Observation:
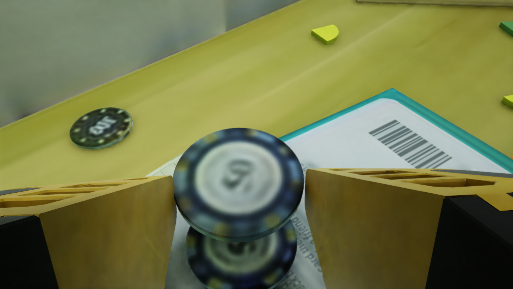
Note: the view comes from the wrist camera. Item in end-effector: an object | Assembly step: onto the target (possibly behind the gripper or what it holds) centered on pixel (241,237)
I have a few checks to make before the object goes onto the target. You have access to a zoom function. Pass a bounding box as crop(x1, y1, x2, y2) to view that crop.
crop(100, 39, 350, 289)
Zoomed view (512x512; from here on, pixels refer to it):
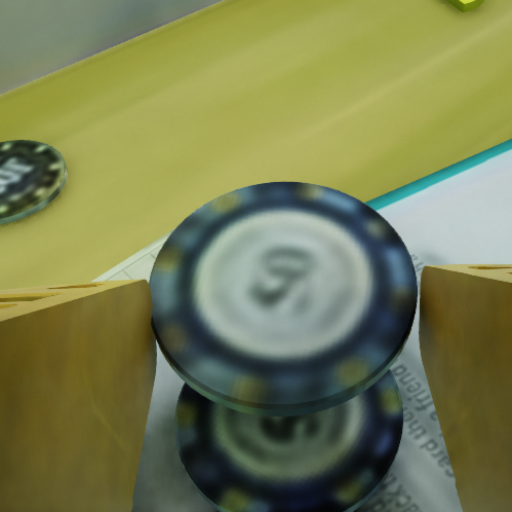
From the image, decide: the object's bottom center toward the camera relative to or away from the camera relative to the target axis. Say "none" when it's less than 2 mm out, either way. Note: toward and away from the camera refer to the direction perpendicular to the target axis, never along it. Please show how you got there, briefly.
Bottom at (283, 291), target at (289, 407)
Gap along the axis ≈ 26.5 mm
Pushed straight on, it lands at (290, 386)
Its miss has a component of 20.5 px away from the camera
Scale that way ≈ 4.99 px/mm
Offset = 20.5 / 4.99 = 4.1 mm
=> Away
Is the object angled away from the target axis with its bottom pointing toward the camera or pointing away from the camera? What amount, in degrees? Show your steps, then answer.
If it were straight, the object would be seen about 40° from end-on
It's seen about 33° from end-on
Its tail end leans 40 - 33 = 7° toward the camera, so its bottom points away from the camera
=> Away, 7°
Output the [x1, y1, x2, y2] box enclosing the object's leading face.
[151, 192, 415, 417]
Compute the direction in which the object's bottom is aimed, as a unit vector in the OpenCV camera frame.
[-0.01, 0.63, 0.78]
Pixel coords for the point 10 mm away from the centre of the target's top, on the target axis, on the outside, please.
(286, 375)
